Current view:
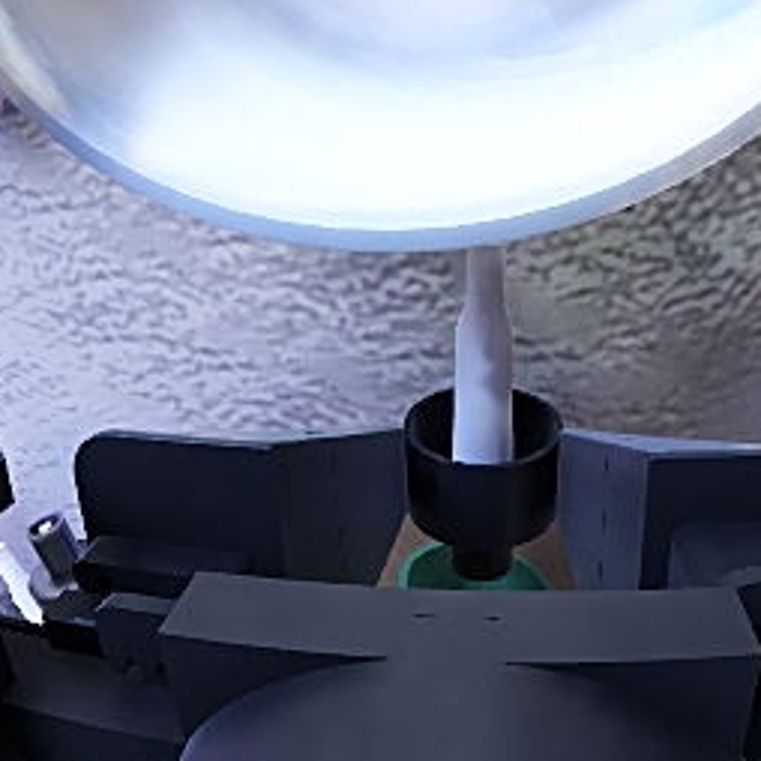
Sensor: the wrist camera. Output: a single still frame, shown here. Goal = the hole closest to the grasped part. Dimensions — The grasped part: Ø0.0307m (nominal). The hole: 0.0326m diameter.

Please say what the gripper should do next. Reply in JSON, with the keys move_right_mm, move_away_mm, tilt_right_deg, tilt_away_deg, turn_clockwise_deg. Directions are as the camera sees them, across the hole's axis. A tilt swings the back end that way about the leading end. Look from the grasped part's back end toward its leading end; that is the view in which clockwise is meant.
{"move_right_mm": 1.1, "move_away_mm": 2.1, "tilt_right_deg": 12, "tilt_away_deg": 3, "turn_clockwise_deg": 0}
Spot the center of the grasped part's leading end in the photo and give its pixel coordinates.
(482, 561)
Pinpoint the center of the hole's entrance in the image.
(478, 589)
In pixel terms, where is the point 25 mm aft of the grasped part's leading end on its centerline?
(482, 466)
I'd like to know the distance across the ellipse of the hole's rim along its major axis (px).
145
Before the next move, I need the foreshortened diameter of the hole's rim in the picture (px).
93
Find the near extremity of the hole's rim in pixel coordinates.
(464, 637)
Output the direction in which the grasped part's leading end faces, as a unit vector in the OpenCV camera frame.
[-0.04, 0.94, 0.33]
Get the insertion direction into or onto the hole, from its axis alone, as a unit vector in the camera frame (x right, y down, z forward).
[-0.24, 0.92, 0.30]
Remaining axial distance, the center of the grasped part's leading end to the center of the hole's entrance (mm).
10.1 mm
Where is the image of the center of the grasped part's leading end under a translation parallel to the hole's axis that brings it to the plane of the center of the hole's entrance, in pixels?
(472, 594)
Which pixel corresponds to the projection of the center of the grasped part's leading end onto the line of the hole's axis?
(488, 556)
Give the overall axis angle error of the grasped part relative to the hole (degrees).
12
